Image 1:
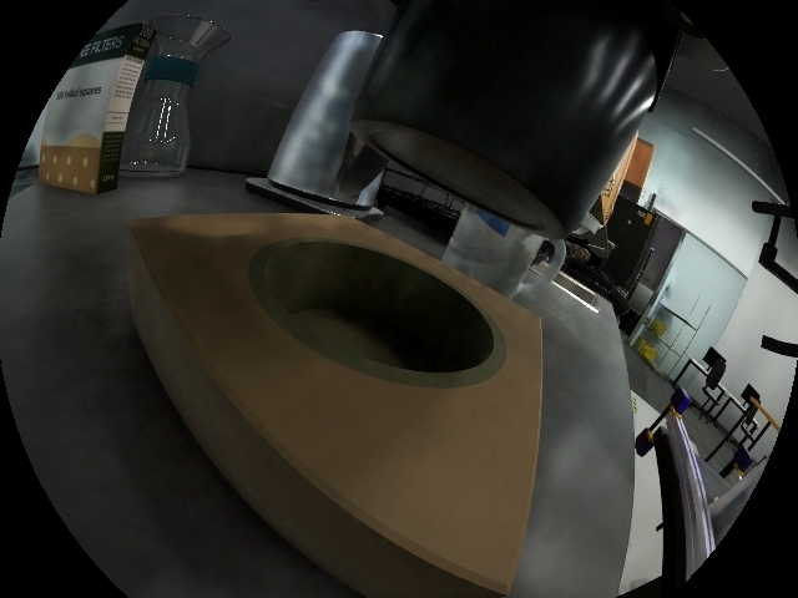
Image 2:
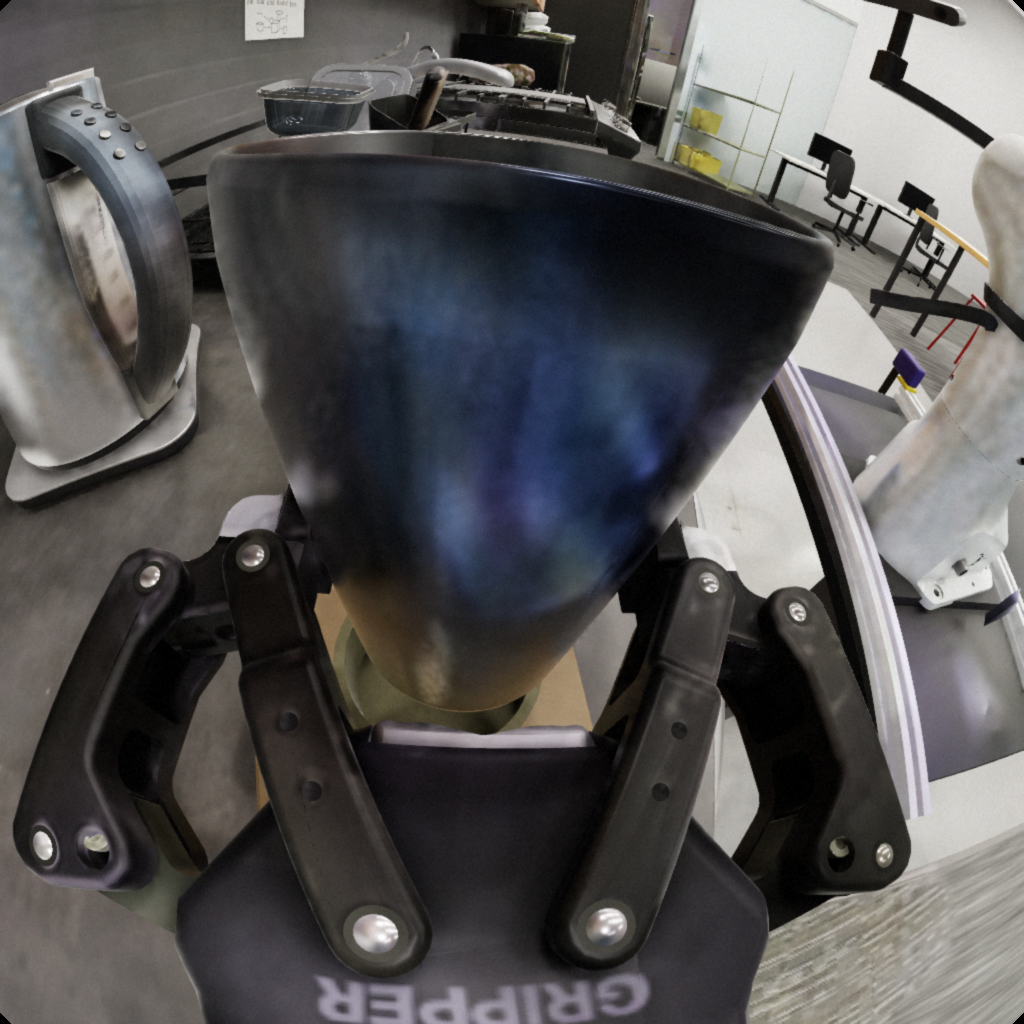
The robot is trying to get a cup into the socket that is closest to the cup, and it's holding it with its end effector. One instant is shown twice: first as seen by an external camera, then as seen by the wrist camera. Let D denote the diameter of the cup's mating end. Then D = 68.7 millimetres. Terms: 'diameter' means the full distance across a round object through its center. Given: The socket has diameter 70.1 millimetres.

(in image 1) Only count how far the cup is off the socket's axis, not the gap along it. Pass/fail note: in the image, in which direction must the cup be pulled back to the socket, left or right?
Left
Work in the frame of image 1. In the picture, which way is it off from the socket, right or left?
right
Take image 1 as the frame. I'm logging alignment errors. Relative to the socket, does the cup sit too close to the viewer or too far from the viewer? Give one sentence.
It sits too close to the viewer.
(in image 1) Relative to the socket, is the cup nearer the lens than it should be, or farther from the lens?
Nearer
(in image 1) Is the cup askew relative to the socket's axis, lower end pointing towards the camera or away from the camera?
Towards
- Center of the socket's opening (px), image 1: (386,288)
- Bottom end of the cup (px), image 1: (456,181)
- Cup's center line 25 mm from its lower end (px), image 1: (497,104)
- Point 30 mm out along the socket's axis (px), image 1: (425,191)
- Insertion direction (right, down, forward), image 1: [-0.35, 0.85, 0.39]
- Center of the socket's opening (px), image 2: (437,659)
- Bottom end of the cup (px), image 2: (461,623)
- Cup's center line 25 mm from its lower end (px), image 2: (467,574)
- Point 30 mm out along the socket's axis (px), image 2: (436,626)
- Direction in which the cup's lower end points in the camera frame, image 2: [-0.14, 0.70, 0.70]
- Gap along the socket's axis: 35.5 mm
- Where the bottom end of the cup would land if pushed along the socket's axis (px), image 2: (459,662)
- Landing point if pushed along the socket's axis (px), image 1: (404,303)
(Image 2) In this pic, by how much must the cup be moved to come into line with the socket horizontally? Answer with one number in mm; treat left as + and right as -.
+7.9 mm
